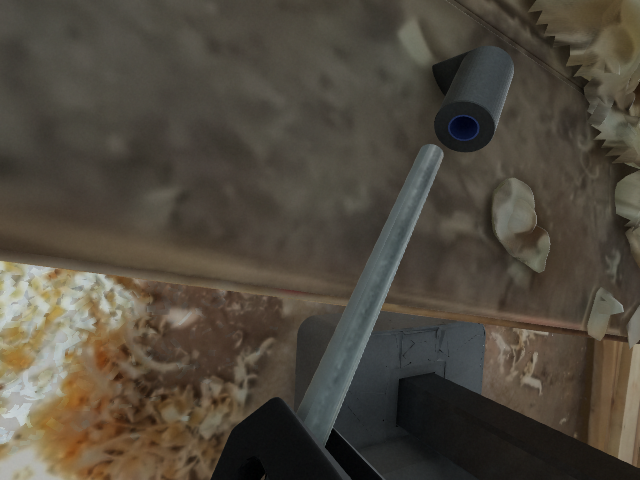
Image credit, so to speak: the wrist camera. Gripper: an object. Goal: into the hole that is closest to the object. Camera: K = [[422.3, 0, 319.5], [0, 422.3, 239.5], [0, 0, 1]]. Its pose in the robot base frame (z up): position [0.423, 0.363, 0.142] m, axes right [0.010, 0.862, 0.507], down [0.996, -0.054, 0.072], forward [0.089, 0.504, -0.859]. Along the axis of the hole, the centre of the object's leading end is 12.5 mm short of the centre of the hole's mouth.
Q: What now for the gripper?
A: Shift the object 6.8 mm right and 4.7 mm to the near side. Then push it straight in.

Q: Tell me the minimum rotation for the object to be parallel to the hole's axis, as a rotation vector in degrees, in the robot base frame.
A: [0, 0, 0]

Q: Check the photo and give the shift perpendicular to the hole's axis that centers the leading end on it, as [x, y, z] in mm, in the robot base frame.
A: [-0.5, 3.1, 7.6]

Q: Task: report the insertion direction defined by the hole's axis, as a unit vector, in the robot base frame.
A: [-0.66, 0.68, -0.33]

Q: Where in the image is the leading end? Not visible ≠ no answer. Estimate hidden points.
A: (432, 152)

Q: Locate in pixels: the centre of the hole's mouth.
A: (463, 128)

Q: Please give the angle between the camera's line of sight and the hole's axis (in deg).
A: 35 degrees

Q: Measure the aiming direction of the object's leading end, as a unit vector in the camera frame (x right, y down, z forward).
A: [0.41, -0.72, 0.56]

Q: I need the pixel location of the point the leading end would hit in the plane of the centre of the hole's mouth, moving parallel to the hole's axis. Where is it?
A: (441, 132)
